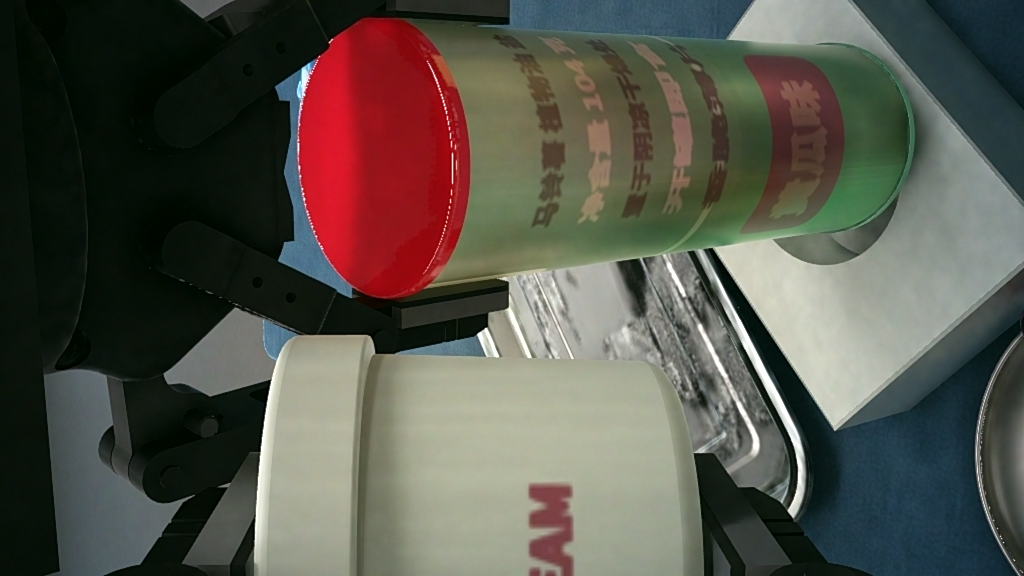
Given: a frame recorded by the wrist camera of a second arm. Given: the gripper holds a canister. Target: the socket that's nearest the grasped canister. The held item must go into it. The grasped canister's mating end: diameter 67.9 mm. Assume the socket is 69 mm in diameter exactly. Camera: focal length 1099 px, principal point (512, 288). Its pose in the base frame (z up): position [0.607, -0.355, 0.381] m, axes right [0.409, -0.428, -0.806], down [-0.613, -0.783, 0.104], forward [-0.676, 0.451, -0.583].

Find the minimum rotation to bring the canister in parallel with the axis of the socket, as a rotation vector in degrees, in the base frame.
[-4, -4, 0]
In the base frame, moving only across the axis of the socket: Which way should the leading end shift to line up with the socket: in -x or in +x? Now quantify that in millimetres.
-x, 12.8 mm
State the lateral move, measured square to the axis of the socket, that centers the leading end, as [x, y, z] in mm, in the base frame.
[-12.8, -4.6, 0.0]
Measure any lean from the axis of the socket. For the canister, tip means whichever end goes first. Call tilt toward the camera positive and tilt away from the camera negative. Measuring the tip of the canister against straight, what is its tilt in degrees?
-5°
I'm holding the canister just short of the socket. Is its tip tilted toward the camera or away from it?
Away from the camera.
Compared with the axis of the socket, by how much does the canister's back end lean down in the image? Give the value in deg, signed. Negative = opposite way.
0
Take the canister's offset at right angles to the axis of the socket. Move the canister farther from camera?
Yes
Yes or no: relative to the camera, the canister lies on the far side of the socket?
No
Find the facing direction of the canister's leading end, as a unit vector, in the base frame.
[-0.06, 0.06, -1.00]
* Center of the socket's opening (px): (820, 172)
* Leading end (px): (827, 139)
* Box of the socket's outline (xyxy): [749, 77, 901, 264]
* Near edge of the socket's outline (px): (902, 169)
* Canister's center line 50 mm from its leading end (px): (742, 142)
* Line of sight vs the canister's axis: 33 degrees
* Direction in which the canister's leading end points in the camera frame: [0.75, -0.11, 0.65]
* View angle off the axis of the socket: 38 degrees
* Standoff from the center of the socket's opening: 3.8 mm
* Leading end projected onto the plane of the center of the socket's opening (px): (834, 138)
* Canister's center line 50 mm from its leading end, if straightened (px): (732, 142)
